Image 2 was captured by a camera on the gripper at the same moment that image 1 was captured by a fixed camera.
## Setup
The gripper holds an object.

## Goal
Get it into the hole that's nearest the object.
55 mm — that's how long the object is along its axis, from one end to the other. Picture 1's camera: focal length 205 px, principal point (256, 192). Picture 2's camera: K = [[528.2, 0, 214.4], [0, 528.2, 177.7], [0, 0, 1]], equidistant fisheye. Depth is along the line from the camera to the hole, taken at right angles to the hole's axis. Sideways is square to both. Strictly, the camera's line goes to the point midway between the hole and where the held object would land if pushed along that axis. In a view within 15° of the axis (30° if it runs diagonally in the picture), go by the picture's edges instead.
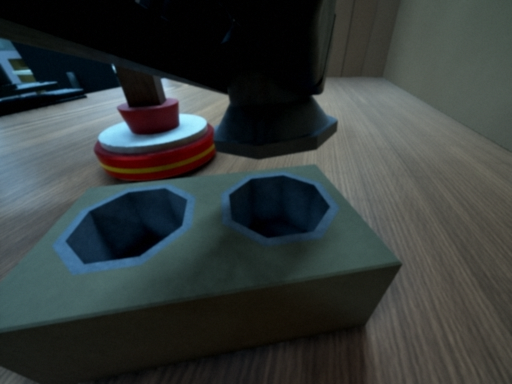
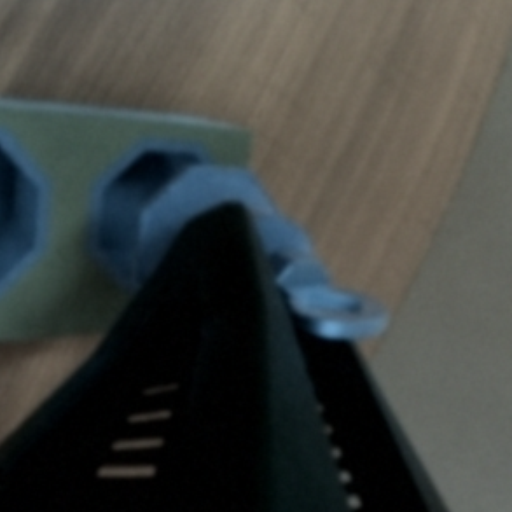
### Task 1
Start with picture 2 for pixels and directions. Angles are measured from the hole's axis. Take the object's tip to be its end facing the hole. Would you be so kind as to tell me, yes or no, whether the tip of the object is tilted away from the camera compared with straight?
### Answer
Yes

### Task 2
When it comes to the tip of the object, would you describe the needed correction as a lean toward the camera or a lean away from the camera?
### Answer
Toward

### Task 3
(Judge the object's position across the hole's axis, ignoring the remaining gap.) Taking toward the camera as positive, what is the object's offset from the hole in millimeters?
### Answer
2 mm

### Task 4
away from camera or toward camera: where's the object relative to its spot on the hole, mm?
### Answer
toward camera, 2 mm

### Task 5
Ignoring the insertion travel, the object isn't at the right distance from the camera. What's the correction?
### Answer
Move it farther from the camera.
